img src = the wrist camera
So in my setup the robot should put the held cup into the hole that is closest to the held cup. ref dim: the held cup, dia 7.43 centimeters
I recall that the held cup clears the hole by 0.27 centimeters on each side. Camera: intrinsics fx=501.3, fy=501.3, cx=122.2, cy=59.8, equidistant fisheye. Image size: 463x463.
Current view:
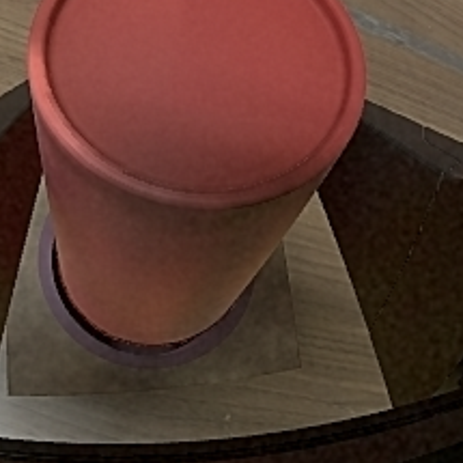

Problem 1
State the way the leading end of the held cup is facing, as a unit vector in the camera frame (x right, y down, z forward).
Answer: [0.00, 0.57, 0.82]
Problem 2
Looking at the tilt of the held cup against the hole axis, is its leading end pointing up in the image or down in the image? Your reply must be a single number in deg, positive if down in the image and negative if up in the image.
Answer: 0
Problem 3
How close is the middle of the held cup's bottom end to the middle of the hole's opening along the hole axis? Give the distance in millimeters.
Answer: Unclear at this size: probably 0 to 12 mm. A closer look would settle it.
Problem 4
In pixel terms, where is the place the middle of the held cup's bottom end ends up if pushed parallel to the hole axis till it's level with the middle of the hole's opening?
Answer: [149, 257]
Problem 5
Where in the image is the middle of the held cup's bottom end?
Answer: [153, 253]
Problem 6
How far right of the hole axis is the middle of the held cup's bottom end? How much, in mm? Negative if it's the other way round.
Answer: -0.7
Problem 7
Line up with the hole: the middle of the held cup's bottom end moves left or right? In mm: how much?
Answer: right, 0.7 mm
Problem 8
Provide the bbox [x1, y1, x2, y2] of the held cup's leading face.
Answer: [58, 166, 247, 346]
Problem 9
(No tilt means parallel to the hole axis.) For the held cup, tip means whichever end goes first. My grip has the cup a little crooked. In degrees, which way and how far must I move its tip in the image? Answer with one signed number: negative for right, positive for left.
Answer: 9°
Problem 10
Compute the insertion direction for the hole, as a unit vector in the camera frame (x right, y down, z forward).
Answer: [-0.16, 0.56, 0.81]
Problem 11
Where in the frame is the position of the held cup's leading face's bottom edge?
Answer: [155, 347]
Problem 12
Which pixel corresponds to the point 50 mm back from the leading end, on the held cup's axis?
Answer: [162, 216]
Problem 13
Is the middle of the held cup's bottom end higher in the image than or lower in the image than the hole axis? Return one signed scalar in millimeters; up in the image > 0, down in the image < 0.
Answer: 0.6
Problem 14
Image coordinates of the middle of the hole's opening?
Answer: [151, 258]
